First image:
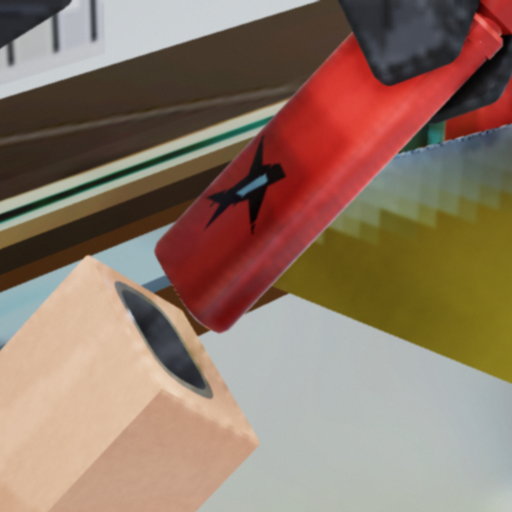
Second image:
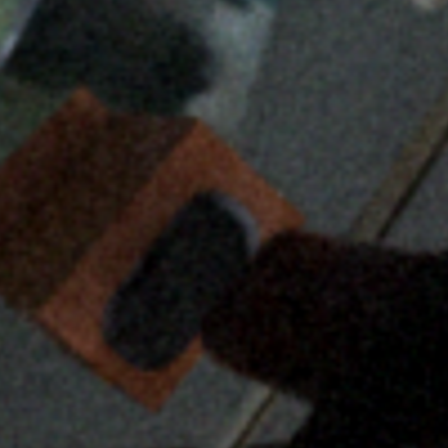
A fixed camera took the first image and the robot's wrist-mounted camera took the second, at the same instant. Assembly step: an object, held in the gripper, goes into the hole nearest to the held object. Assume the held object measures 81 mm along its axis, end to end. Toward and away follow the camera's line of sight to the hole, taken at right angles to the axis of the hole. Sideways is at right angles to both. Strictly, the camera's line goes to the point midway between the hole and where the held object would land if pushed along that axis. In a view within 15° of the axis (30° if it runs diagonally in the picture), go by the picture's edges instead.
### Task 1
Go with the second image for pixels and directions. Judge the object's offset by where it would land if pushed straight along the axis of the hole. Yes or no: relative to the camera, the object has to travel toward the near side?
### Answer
Yes

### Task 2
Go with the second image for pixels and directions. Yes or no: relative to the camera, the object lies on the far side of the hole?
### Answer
Yes

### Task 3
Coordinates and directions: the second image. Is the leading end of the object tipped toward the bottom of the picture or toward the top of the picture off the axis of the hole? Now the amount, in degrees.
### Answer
0°
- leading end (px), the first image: (185, 293)
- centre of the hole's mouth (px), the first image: (163, 338)
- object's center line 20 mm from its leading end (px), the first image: (264, 208)
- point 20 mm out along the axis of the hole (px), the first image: (238, 256)
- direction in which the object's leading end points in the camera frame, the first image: [-0.68, 0.71, 0.16]
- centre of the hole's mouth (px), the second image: (182, 280)
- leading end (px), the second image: (255, 296)
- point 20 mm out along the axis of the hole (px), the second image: (235, 299)
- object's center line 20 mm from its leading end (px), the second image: (318, 315)
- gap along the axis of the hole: 10.5 mm
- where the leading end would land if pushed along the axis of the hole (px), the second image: (226, 287)
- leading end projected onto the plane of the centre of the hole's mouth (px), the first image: (144, 336)
